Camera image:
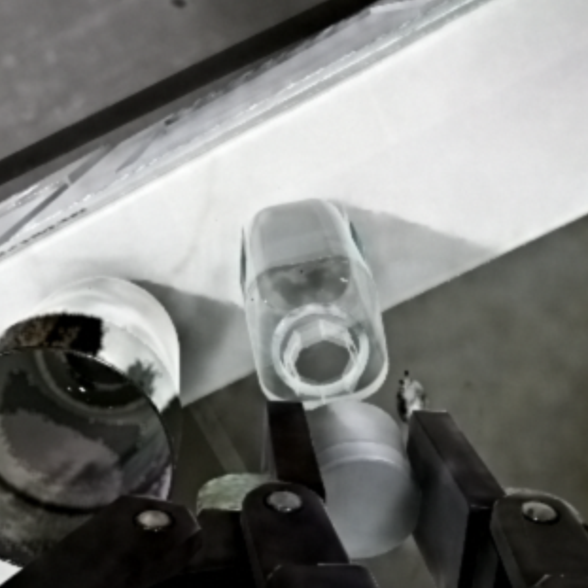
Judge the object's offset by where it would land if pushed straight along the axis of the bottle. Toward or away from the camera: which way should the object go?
Toward the camera

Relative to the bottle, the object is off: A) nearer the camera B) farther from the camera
B

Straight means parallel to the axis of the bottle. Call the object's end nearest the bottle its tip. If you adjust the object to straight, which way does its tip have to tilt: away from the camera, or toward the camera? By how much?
Away from the camera, 9.6 degrees

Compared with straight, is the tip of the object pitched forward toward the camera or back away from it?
The tip is pitched forward toward the camera.
